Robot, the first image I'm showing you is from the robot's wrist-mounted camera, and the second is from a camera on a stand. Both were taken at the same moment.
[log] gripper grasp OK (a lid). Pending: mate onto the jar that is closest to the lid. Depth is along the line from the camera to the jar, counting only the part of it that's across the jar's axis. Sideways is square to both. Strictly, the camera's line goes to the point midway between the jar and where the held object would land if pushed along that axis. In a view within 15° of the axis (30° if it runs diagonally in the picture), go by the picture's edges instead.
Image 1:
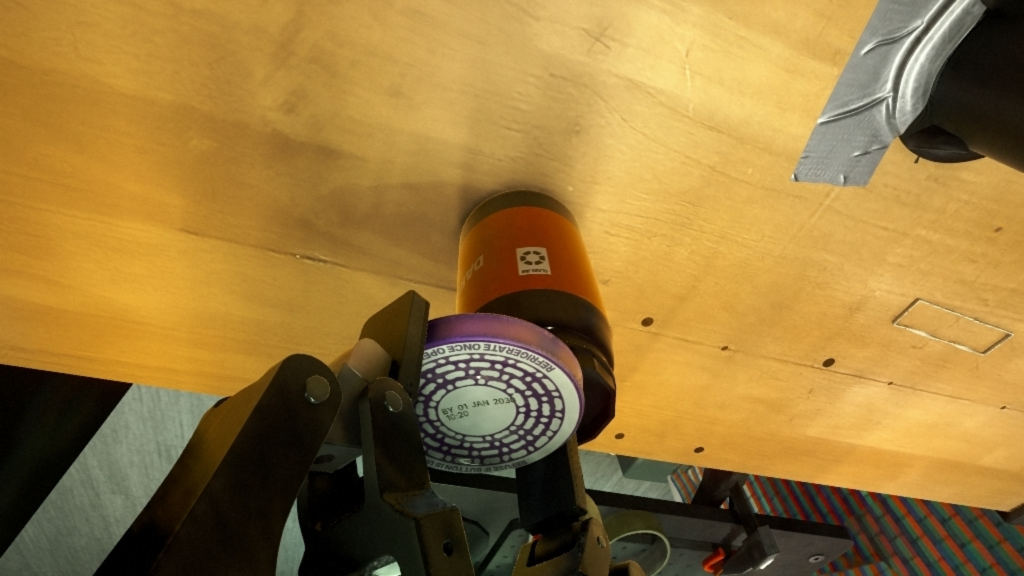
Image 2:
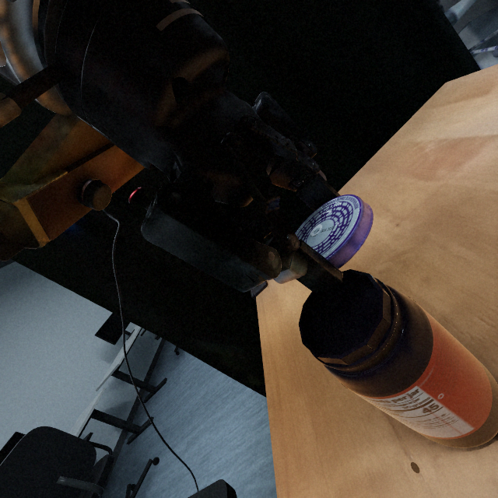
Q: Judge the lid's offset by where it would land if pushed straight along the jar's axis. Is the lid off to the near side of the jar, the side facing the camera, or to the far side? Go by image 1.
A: near

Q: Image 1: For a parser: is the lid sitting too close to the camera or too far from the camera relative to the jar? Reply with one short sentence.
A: It is too close to the camera.

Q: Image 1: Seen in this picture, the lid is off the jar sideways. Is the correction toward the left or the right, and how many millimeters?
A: Toward the right, 22 mm

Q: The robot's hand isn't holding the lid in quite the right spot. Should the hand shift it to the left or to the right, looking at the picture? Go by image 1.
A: It should shift it to the right.
